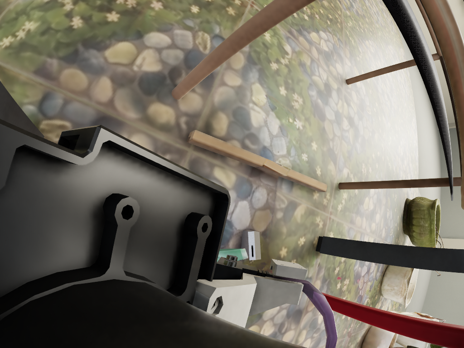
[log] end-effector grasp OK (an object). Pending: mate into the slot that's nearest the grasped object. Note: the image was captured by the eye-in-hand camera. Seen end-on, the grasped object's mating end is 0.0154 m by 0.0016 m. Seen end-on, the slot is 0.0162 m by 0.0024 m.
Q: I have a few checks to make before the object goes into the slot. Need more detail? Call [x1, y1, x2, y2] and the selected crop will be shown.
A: [210, 200, 310, 300]
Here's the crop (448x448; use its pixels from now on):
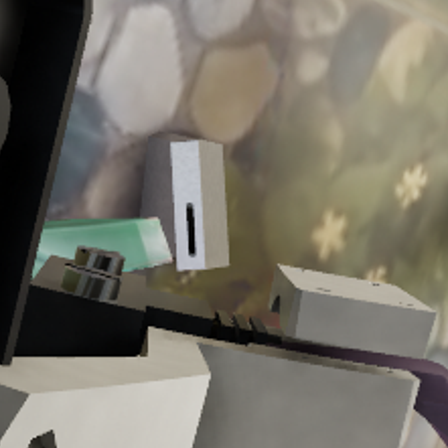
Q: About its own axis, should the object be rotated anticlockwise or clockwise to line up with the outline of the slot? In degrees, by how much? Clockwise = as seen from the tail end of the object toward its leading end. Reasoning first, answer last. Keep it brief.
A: Across its leading end, its midline runs from [156, 217] to [171, 262]
Matched to the slot, that would run from [162, 216] to [165, 263]
So it's rolled about 16° anticlockwise
So: 16 degrees clockwise
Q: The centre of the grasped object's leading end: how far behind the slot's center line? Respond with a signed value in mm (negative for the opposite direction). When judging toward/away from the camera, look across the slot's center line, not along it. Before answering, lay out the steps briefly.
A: Leading end at [163, 240], slot at [191, 229]
Gap along the axis ≈ 30.1 mm
Pushed straight in, it lands at [193, 238]
Its miss has a component of 1.9 px toward the viewer
Scale that way ≈ 2.81 px/mm
Offset = 1.9 / 2.81 = 0.7 mm
So: -0.7
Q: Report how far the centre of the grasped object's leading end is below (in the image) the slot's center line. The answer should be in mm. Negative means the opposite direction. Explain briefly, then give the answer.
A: Leading end at [163, 240], slot at [191, 229]
Gap along the axis ≈ 30.1 mm
Pushed straight in, it lands at [193, 238]
Its miss has a component of 8.8 px toward the bottom of the picture
Scale that way ≈ 2.89 px/mm
Offset = 8.8 / 2.89 = 3.0 mm
So: 3.0
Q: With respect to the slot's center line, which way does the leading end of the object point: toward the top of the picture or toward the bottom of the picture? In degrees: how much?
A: 1 degree up
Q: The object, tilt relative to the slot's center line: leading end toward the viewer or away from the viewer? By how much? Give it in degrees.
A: 4 degrees toward
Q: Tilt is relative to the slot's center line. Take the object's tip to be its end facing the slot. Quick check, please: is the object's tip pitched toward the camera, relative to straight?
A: Yes
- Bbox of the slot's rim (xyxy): [186, 206, 195, 253]
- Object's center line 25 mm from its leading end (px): [129, 243]
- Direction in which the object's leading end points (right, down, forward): [0.45, 0.27, 0.85]
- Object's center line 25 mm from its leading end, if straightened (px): [135, 241]
